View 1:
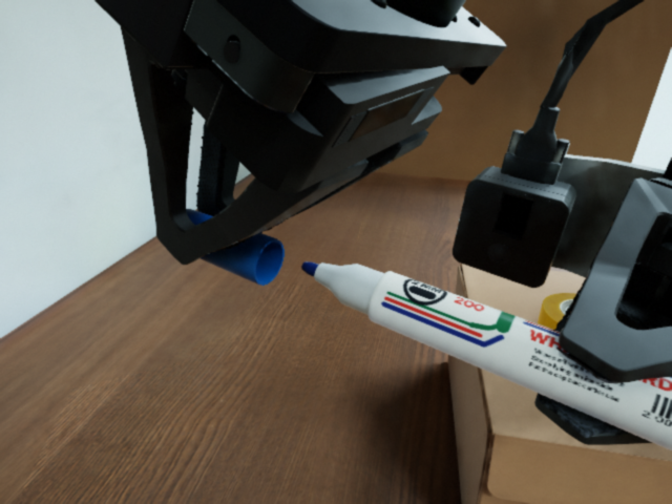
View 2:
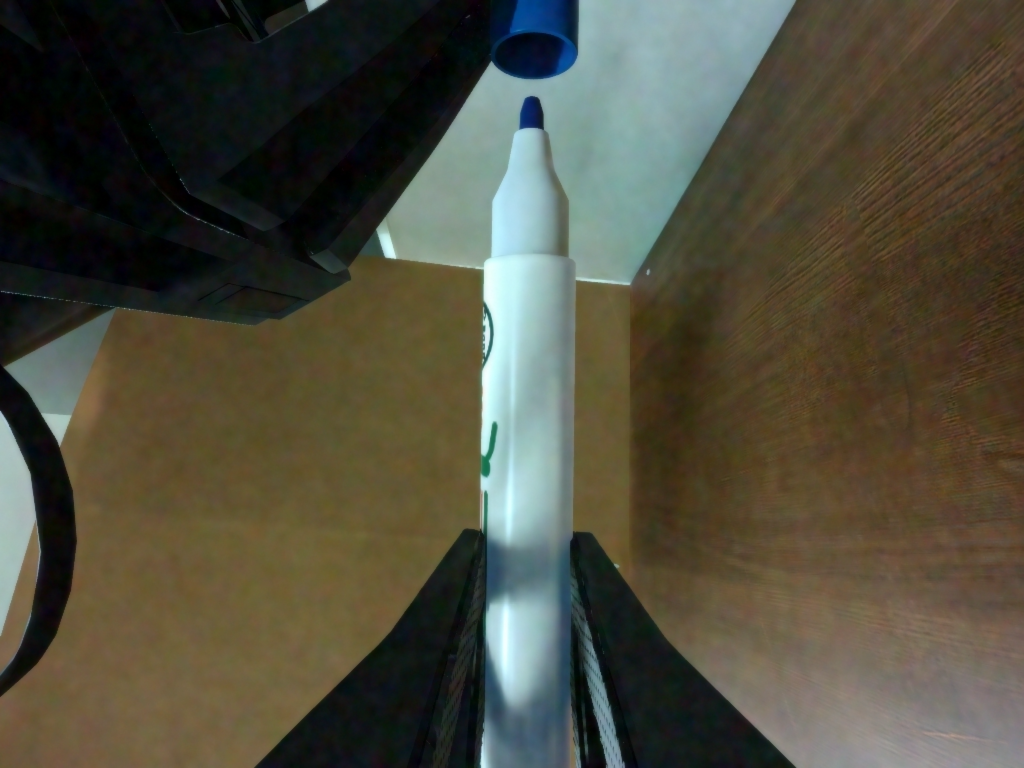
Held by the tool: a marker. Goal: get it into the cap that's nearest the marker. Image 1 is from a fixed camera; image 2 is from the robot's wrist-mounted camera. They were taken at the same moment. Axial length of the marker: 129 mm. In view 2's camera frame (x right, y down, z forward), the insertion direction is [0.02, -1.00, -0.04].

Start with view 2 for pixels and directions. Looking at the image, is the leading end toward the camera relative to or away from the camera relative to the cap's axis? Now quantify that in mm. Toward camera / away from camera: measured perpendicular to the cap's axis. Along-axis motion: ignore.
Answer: 5 mm toward

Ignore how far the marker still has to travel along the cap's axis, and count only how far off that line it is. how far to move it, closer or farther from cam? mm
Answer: farther, 5 mm

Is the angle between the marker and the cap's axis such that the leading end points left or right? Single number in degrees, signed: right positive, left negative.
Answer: 0

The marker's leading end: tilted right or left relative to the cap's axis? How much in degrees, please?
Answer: 0°
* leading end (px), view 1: (302, 264)
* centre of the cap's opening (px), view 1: (269, 262)
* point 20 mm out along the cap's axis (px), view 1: (323, 283)
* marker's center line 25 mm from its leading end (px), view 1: (372, 292)
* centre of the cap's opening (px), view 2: (533, 56)
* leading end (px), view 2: (531, 95)
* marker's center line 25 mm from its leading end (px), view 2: (529, 247)
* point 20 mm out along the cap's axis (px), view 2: (531, 172)
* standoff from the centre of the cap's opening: 9 mm
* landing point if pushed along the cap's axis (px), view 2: (533, 40)
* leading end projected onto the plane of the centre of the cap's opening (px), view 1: (278, 256)
